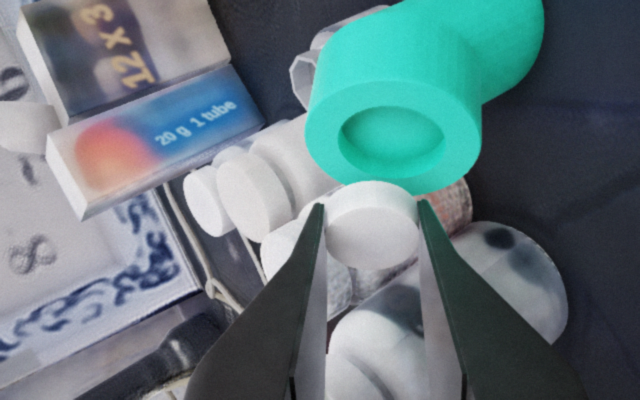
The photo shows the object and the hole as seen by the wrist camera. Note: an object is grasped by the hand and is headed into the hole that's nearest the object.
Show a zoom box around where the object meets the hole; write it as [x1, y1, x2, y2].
[260, 30, 480, 250]
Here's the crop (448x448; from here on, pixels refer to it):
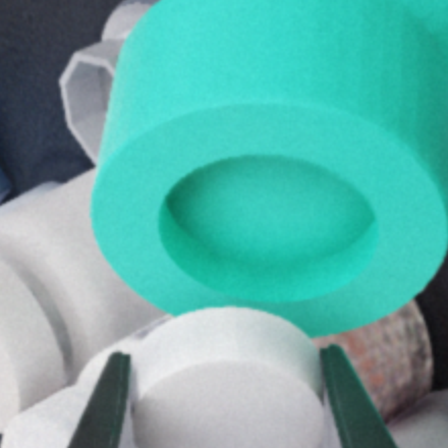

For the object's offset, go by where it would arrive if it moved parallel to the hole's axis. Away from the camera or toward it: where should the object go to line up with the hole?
Toward it

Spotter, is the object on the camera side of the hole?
No

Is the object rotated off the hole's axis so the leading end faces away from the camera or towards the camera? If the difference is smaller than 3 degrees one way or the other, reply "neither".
Away

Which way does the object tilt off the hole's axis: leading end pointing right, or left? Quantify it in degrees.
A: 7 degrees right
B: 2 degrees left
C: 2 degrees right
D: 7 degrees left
D

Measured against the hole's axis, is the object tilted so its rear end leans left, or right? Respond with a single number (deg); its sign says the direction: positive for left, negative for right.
-7

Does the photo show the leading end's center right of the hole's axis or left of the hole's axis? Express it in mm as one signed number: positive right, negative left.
-4

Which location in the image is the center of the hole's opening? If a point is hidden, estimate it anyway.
(267, 232)

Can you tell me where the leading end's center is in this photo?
(224, 369)

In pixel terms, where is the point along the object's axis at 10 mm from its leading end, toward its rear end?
(227, 423)

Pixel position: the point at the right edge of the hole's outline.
(378, 243)

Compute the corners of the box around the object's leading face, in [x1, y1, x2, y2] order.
[128, 299, 320, 432]

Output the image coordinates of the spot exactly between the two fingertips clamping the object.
(234, 384)

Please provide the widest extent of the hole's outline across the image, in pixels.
221

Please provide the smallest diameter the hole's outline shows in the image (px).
147

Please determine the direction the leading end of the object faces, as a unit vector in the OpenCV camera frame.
[0.01, -0.72, 0.70]

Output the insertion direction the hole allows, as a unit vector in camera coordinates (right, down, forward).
[0.13, -0.80, 0.59]

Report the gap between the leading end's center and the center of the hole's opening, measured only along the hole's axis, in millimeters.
11

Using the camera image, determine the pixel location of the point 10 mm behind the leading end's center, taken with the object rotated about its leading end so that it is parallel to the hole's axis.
(218, 428)

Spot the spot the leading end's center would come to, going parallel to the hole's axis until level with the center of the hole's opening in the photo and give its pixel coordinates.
(231, 305)
